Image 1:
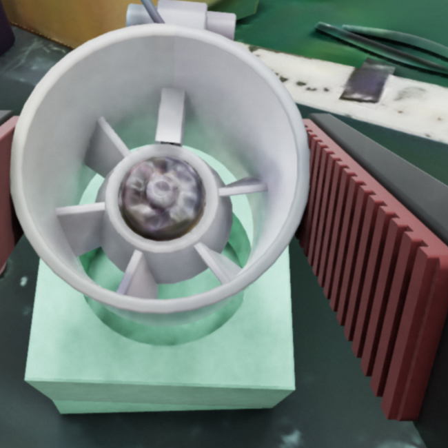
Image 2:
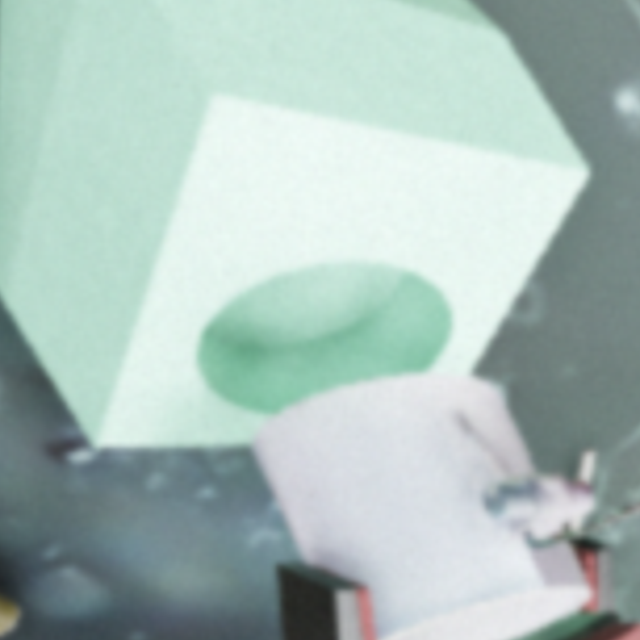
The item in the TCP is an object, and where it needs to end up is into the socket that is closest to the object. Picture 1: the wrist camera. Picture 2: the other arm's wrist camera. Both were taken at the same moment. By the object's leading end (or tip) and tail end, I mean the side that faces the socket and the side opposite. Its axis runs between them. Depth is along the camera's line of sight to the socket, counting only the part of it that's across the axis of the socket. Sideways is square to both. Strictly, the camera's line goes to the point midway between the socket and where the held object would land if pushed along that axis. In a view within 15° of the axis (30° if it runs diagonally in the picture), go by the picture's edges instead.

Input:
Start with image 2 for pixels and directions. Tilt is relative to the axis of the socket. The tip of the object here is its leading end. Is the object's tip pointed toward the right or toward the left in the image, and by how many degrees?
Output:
Toward the right, 7°

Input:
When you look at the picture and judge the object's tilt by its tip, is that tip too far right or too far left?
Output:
The tip is too far right.

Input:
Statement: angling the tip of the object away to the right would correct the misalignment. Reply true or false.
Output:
false

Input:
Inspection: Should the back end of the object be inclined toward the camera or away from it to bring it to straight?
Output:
The back end should be inclined 11° toward the camera.

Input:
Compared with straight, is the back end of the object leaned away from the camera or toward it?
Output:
Away from the camera

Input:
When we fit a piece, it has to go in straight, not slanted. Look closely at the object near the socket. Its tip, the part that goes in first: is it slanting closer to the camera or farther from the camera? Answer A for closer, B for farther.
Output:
A
